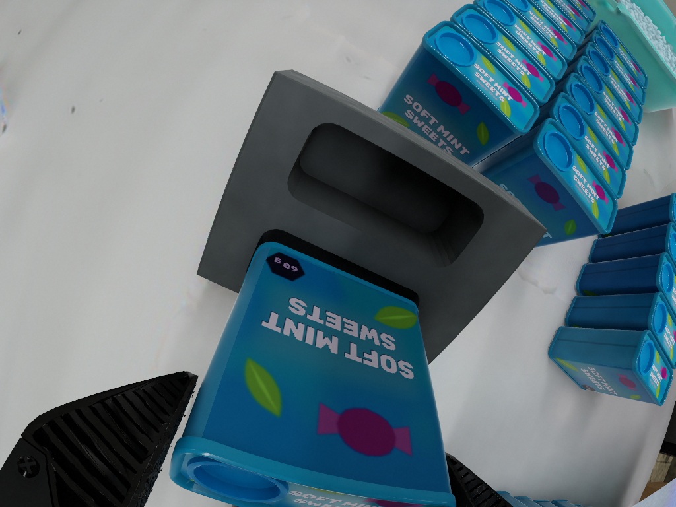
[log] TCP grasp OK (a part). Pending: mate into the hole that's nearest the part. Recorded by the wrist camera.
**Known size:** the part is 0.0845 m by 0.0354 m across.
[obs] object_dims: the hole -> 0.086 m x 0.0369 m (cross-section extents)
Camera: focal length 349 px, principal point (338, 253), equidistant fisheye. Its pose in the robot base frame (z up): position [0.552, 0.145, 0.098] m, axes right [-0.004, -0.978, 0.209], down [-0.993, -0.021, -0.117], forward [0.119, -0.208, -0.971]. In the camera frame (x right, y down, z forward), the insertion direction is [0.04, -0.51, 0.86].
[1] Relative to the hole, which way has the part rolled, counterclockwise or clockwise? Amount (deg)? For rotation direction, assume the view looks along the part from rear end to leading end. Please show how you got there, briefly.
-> Across its leading end, its midline runs from (249, 265) to (405, 329)
Matched to the hole, that would run from (250, 264) to (404, 330)
So it's rolled about 1° counterclockwise
=> counterclockwise, 1°
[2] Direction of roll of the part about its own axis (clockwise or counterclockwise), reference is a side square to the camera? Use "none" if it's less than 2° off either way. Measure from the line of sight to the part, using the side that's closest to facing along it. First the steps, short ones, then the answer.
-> Across its leading end, its midline runs from (249, 265) to (405, 329)
Square to the camera, that would run from (245, 292) to (417, 306)
So it's rolled about 22° clockwise
=> clockwise
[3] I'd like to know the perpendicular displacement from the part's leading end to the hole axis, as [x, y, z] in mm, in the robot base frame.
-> [1.4, -0.6, 1.3]
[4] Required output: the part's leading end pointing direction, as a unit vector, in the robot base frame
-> [0.60, -0.20, -0.77]
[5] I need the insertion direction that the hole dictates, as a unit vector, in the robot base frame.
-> [0.61, -0.21, -0.77]
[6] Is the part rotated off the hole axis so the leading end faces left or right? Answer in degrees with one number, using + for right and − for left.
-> -1
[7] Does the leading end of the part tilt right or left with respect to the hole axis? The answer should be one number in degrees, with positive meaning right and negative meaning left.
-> -1
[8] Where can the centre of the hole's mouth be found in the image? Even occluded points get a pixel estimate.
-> (333, 290)
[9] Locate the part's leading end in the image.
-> (331, 300)
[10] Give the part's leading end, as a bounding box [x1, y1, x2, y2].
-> [238, 235, 424, 351]
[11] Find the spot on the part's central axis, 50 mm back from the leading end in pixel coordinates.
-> (324, 382)
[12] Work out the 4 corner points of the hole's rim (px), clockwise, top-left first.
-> (266, 222), (426, 296), (387, 342), (241, 281)
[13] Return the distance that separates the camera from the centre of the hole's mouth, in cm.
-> 17.2 cm
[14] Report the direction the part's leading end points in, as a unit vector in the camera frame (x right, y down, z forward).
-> [0.03, -0.50, 0.86]
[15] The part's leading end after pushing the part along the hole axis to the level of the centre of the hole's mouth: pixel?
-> (332, 293)
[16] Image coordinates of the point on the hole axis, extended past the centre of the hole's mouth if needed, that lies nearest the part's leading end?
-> (333, 297)
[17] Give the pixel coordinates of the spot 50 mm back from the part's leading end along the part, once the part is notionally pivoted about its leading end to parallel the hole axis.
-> (323, 382)
